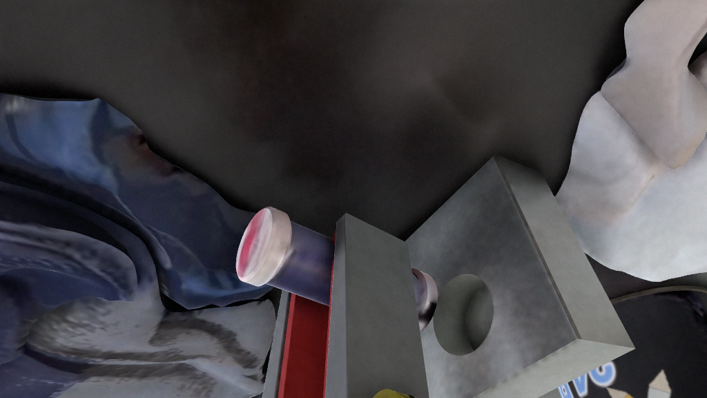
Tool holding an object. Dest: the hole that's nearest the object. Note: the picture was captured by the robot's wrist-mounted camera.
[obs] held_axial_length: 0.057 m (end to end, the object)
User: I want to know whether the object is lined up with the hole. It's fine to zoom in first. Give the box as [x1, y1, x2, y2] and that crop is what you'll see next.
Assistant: [240, 18, 620, 398]
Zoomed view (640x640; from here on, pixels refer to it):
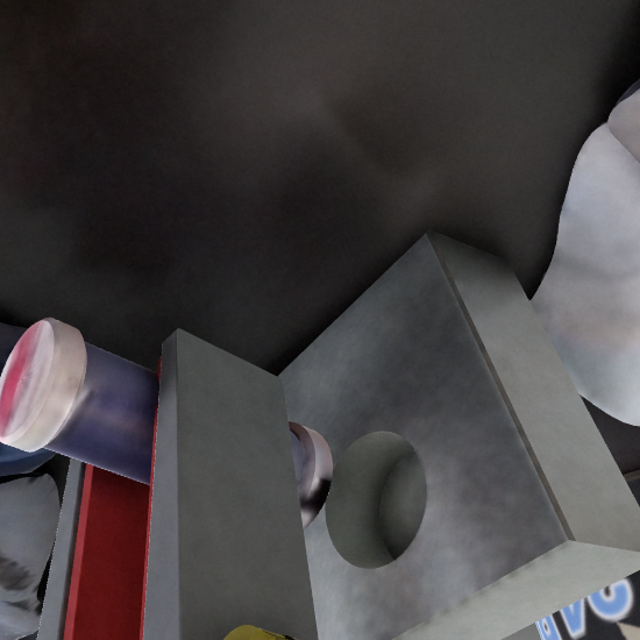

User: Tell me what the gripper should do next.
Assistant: Swing the object's back end 5° toward the bottom of the picture, pivoting on its leading end. Shift the object 8 mm to the near side. Then slide it straight in.

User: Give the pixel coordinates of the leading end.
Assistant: (293, 483)

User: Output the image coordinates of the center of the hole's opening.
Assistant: (372, 498)

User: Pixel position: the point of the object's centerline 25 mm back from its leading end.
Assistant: (187, 452)

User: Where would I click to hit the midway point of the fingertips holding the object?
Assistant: (175, 418)

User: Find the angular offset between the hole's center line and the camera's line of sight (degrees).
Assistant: 47

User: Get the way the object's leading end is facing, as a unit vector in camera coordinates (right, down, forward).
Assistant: [0.81, 0.32, 0.49]

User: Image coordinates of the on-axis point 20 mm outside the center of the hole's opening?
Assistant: (289, 484)

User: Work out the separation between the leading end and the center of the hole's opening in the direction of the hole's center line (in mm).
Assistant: 13

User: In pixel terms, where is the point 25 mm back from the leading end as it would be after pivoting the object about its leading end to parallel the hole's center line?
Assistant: (182, 464)

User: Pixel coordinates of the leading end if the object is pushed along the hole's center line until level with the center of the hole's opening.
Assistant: (343, 492)
